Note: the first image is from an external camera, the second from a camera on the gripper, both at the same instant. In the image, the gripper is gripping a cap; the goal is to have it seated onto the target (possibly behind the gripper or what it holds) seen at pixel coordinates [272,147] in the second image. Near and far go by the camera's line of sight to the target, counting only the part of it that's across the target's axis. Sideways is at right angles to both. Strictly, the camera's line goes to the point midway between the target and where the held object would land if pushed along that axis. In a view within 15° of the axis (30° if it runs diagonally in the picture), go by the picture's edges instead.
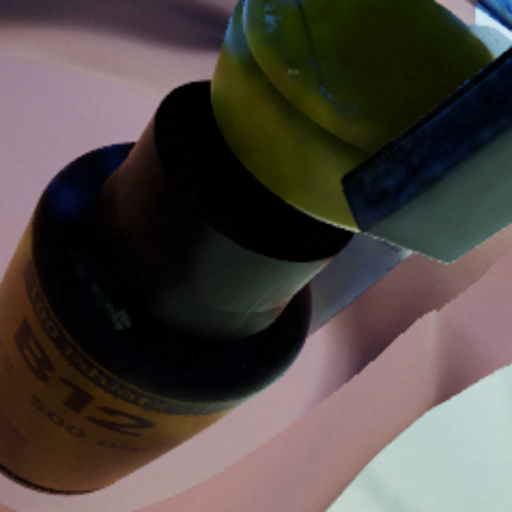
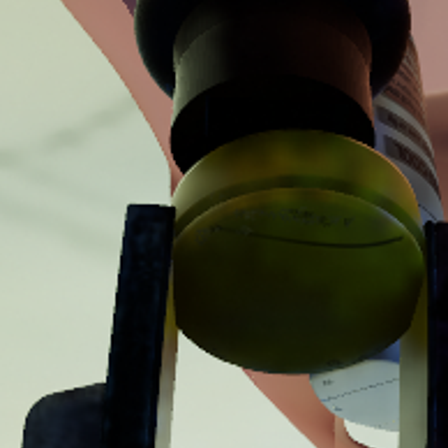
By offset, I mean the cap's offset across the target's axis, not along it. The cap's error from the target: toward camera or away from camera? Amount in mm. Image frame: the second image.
Away from camera, 11.1 mm.

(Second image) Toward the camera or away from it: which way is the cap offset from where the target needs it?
Away

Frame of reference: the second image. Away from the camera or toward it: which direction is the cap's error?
Away from the camera.

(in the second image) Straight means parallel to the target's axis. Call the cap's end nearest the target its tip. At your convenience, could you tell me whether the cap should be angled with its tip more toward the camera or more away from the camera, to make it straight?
Toward

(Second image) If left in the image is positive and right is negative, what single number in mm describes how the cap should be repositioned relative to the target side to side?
+3.2 mm

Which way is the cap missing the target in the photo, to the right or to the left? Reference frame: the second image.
It's missing it to the right.

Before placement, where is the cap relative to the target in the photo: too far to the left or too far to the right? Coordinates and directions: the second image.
It's too far to the right.
